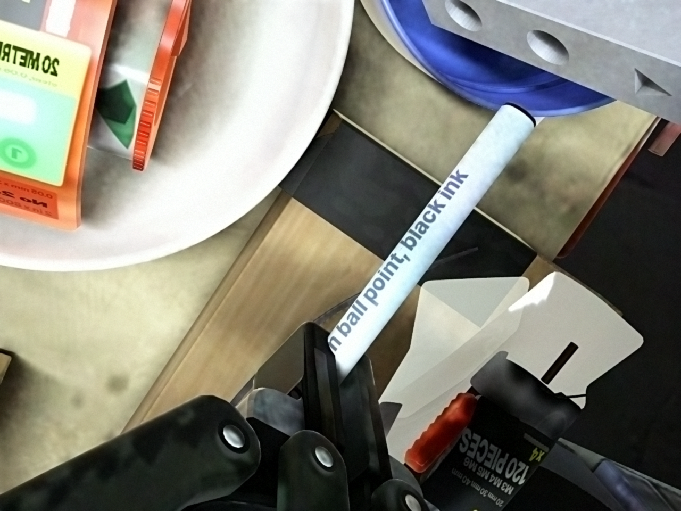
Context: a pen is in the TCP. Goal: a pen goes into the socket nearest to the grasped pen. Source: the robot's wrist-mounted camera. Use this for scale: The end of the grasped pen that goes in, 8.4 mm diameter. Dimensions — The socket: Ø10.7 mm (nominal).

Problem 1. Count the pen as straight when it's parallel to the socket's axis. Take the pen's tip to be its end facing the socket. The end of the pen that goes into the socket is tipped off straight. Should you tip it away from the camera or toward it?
away

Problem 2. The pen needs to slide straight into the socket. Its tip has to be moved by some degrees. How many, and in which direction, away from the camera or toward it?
7 degrees, away from the camera.

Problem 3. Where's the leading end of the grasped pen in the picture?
[521, 112]

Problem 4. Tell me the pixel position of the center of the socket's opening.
[547, 47]

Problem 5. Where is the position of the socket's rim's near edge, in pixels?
[555, 37]

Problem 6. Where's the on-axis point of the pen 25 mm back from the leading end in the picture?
[450, 206]

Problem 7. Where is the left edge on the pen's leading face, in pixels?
[505, 101]

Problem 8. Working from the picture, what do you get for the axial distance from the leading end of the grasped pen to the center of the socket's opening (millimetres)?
15.3

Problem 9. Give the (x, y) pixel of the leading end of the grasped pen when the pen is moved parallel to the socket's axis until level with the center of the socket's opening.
[563, 57]
